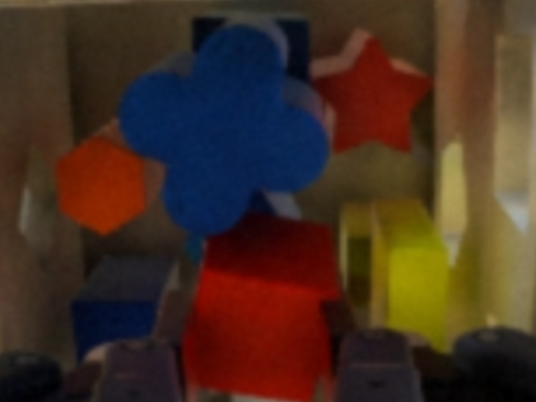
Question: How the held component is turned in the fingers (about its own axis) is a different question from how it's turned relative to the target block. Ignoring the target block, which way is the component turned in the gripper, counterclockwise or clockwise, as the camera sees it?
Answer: It's turned clockwise in the gripper.
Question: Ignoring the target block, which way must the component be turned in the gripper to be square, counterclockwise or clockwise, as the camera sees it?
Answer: It must be turned counterclockwise in the gripper.
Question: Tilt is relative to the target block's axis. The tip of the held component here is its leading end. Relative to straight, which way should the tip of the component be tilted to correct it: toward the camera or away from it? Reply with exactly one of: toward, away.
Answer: away
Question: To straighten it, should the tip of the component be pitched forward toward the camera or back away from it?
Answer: The tip should be pitched back away from the camera.
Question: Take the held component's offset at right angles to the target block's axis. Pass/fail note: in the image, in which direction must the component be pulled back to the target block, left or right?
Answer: Left
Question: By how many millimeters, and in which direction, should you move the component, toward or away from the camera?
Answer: 6.0 mm away from the camera
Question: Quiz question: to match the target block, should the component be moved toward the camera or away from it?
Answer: Away from it
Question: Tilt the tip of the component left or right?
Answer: Right
